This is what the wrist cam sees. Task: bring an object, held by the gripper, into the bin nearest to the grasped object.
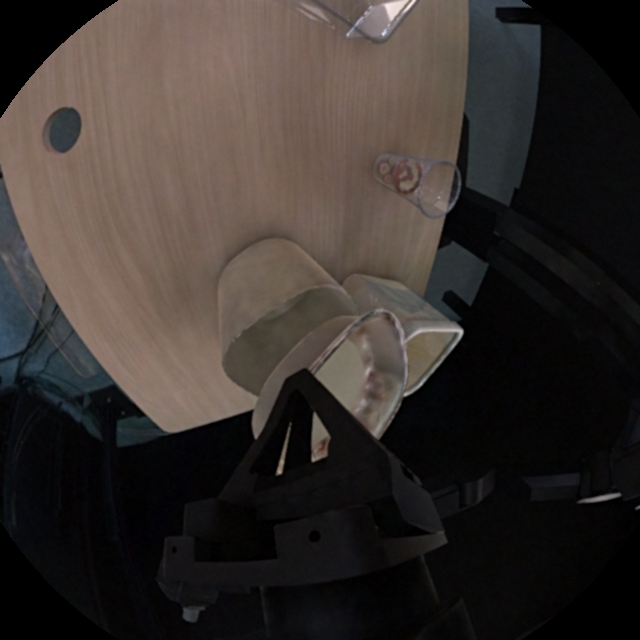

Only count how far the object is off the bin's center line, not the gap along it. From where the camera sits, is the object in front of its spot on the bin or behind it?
in front

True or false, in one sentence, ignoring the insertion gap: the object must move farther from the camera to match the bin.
True, it must move farther from the camera.

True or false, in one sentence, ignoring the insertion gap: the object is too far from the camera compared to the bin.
False, it is not too far from the camera.

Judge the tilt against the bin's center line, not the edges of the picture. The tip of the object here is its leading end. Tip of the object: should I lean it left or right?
Right.

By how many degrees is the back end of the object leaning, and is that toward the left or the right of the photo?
23.6°, toward the right.

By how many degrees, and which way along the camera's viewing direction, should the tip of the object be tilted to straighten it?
11.4° toward the camera
